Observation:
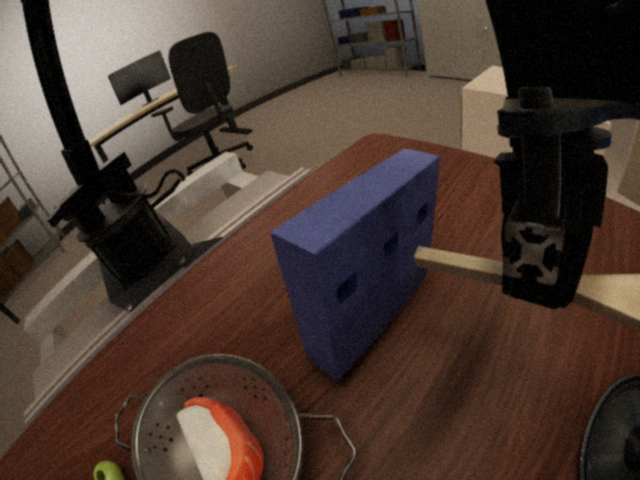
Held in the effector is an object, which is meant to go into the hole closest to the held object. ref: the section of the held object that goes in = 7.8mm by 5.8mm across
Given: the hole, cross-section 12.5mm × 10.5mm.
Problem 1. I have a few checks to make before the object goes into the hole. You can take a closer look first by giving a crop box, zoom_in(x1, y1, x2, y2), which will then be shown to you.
zoom_in(380, 180, 500, 300)
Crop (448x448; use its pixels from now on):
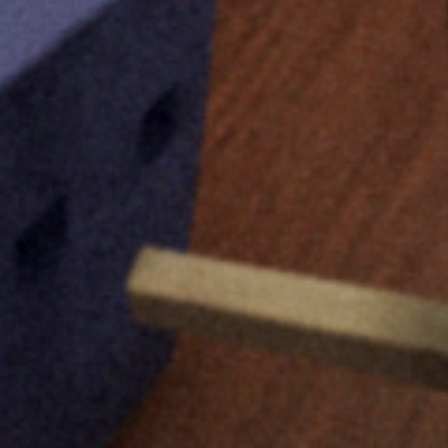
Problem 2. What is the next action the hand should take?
Swing the object's rear end 10.4 degrees toward the bottom of the picture and 9.4 degrees away from the viewer, pivoting on its leading end. Twist it 7.6 degrees clockwise, as seen from its rear end. Then guide it straight in.
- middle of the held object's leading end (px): [133, 283]
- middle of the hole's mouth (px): [42, 246]
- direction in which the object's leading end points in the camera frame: [-0.68, -0.12, 0.72]
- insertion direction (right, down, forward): [-0.73, -0.33, 0.60]
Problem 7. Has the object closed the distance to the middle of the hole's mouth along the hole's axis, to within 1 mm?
no
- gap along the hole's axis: 13 mm
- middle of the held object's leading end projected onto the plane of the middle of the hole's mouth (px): [42, 246]
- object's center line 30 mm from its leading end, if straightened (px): [366, 379]
